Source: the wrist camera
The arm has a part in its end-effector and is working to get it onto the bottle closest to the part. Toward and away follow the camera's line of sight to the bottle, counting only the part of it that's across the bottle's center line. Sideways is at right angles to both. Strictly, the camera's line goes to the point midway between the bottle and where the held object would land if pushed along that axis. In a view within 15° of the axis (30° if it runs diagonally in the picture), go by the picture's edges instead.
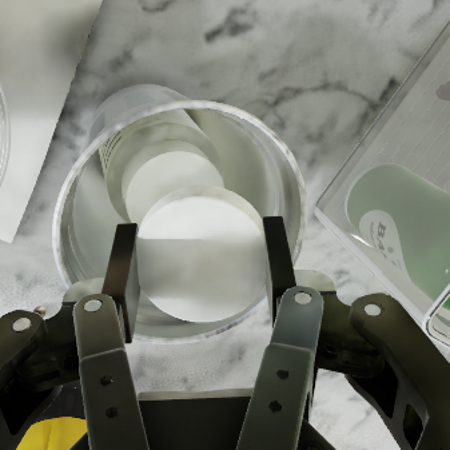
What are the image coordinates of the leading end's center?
[202, 247]
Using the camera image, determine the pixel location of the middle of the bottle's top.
[176, 199]
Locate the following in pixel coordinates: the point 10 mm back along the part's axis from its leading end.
[201, 259]
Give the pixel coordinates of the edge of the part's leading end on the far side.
[227, 301]
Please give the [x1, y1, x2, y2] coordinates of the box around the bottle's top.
[126, 152, 224, 244]
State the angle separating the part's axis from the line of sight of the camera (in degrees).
24
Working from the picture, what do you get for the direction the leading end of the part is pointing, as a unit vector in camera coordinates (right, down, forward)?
[0.01, -0.29, 0.96]
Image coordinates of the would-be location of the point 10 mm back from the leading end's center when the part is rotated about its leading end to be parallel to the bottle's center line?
[209, 260]
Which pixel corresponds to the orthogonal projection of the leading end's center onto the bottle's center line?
[193, 233]
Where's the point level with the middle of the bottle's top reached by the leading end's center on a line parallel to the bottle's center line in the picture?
[184, 211]
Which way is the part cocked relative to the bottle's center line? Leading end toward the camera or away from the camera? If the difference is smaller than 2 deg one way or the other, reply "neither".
away
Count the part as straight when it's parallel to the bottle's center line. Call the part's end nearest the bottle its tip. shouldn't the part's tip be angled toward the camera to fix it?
yes
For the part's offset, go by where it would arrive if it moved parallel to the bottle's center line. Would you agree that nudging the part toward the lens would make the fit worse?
No
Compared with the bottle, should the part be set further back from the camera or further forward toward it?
Further forward
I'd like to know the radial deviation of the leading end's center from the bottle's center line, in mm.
6
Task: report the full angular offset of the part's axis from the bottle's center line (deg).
15
